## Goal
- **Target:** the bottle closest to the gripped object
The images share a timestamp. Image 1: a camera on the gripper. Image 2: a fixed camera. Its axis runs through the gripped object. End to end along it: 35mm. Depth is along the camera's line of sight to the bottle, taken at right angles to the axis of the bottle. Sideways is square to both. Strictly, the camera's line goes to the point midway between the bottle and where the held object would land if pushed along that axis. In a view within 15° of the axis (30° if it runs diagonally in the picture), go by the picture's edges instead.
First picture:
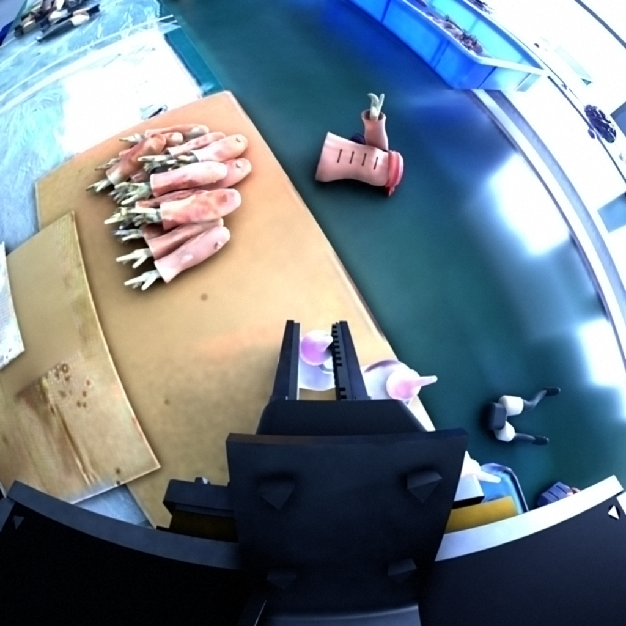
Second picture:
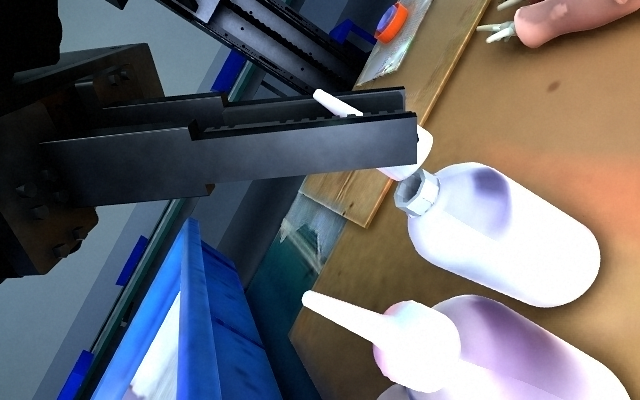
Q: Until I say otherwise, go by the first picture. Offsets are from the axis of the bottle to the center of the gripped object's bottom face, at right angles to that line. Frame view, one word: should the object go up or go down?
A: down

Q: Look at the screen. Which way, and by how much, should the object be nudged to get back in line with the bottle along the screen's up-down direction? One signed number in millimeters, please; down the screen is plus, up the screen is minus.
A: +5.4 mm

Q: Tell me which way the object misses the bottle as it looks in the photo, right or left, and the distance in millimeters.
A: Left, 8.6 millimeters

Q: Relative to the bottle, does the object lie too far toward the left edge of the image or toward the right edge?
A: It lies too far toward the left edge.

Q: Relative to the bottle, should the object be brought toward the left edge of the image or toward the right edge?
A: It should be brought toward the right edge.
